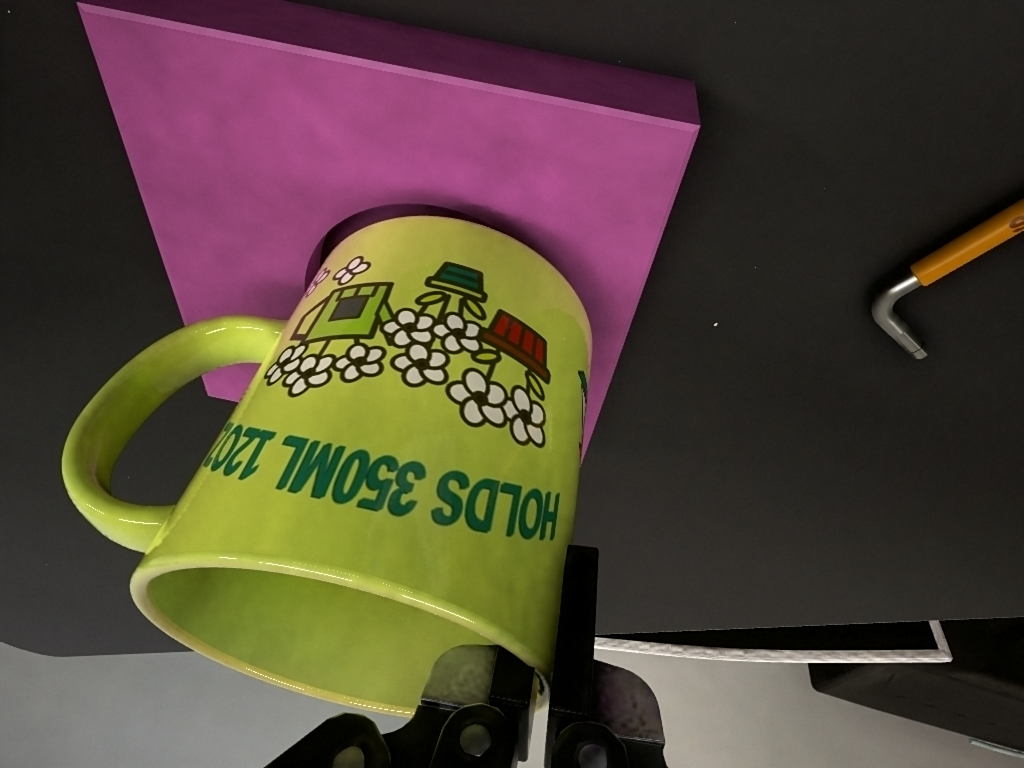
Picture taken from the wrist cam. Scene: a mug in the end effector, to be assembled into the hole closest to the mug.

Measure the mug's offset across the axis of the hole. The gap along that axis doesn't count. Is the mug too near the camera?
Yes
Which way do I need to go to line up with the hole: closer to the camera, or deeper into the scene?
Deeper into the scene.
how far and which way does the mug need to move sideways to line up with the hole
6.3 mm left
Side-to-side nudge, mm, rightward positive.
-6.3 mm
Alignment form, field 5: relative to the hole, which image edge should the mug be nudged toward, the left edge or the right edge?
Left edge
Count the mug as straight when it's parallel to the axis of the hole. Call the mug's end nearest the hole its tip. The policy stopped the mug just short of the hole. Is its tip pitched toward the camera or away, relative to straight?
Its tip is pitched toward the camera.
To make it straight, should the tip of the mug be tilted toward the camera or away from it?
The tip should be tilted 4° away from the camera.
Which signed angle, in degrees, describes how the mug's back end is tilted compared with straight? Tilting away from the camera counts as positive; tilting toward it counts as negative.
+4°
